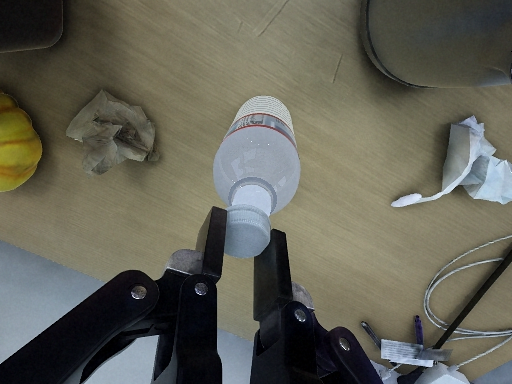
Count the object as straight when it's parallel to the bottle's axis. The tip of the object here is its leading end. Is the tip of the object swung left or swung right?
It's swung left.
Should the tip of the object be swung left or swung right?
It should be swung right.
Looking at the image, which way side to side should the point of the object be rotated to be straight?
Right
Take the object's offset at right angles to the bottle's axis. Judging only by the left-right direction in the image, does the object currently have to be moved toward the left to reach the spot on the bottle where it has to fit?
No
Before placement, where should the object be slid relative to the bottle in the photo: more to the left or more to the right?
It should be slid more to the right.
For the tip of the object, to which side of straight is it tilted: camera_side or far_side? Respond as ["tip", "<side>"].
["tip", "camera_side"]
